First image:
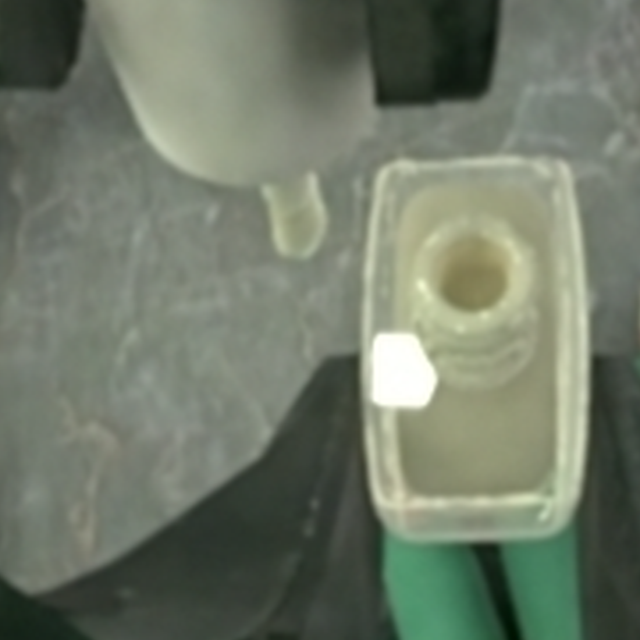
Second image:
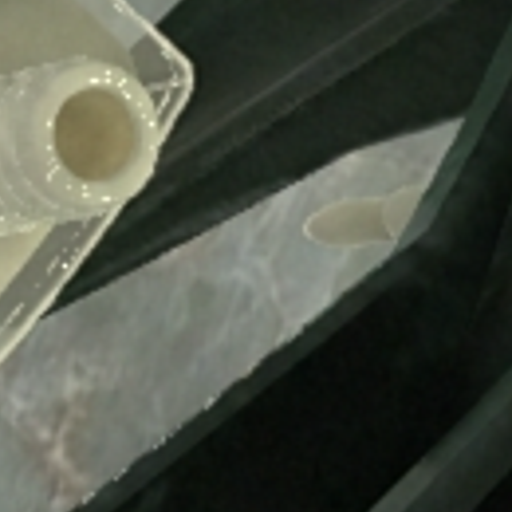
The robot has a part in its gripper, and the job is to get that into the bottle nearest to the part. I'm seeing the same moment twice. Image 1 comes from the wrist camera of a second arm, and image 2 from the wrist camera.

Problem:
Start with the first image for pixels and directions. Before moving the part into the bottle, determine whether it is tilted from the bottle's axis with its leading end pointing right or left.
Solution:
Left
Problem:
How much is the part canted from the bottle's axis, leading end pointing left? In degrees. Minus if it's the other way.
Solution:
+3
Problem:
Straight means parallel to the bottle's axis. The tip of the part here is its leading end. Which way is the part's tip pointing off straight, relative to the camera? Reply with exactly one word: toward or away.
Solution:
toward
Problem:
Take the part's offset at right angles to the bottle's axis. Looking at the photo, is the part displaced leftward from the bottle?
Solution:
Yes
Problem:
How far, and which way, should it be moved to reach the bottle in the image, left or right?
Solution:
12.7 mm right
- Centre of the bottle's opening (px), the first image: [473, 273]
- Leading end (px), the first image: [304, 244]
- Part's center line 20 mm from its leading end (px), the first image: [273, 125]
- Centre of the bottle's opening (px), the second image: [97, 134]
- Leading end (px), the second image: [318, 227]
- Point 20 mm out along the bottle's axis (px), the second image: [263, 96]
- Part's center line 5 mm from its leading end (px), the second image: [359, 222]
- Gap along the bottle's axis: 11.5 mm
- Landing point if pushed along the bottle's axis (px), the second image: [222, 241]
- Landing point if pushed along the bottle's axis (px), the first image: [324, 288]
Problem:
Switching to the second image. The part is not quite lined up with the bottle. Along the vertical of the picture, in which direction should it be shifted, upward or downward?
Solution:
Upward
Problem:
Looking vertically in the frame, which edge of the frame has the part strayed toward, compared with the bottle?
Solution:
The bottom edge
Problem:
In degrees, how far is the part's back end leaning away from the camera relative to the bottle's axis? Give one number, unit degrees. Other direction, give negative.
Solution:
-4
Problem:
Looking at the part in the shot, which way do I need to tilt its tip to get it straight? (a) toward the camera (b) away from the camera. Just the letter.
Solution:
a
